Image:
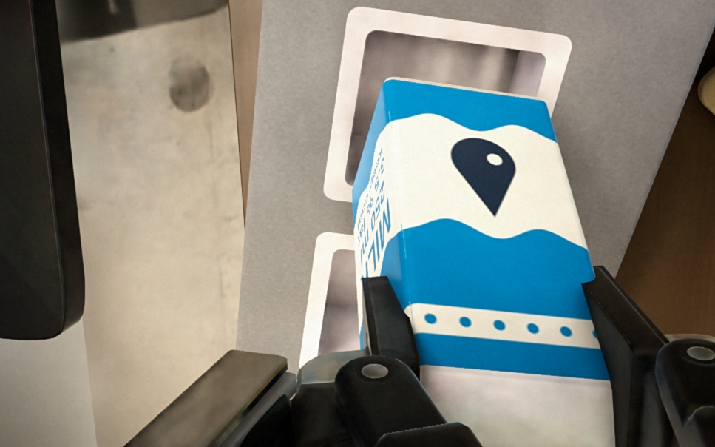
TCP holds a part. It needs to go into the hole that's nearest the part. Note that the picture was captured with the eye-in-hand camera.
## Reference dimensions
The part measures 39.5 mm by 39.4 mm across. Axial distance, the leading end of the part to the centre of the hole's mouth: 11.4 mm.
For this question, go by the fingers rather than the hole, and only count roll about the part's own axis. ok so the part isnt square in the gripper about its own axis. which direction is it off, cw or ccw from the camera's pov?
cw
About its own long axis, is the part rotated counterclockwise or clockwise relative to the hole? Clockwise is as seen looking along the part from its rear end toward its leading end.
Clockwise
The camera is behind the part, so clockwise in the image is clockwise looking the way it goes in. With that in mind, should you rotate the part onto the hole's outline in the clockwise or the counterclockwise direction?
Rotate it in the counterclockwise direction.
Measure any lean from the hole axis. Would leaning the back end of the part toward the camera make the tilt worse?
No
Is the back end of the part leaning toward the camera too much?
No
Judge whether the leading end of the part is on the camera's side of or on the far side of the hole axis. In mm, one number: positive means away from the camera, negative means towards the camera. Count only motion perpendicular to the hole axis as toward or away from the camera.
-0.4
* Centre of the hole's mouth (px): (441, 123)
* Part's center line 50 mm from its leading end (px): (469, 312)
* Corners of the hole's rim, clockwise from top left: (367, 28), (549, 53), (505, 206), (343, 185)
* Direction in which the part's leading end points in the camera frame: [-0.04, -0.75, 0.66]
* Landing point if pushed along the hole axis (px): (439, 122)
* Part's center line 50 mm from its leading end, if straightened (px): (461, 268)
